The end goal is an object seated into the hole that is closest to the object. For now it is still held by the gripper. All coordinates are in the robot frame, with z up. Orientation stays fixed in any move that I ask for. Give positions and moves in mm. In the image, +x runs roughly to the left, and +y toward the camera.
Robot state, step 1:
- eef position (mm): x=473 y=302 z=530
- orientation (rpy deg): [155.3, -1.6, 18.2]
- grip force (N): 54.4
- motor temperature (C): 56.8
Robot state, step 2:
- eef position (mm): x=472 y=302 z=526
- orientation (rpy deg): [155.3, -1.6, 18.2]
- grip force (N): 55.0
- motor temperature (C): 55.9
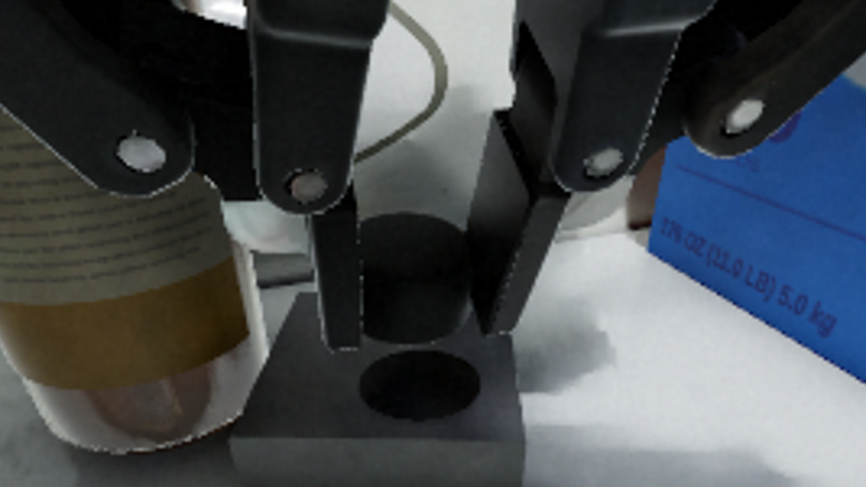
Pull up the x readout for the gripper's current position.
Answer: 472 mm

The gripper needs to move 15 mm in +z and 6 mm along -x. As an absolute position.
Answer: x=466 y=302 z=541

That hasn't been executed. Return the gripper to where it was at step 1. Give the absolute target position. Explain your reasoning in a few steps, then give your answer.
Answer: Now at x=472 y=302 z=526
Move by x=1 y=0 z=4
x: 472 + 1 = 473
y: 302 + 0 = 302
z: 526 + 4 = 530
Final answer: x=473 y=302 z=530
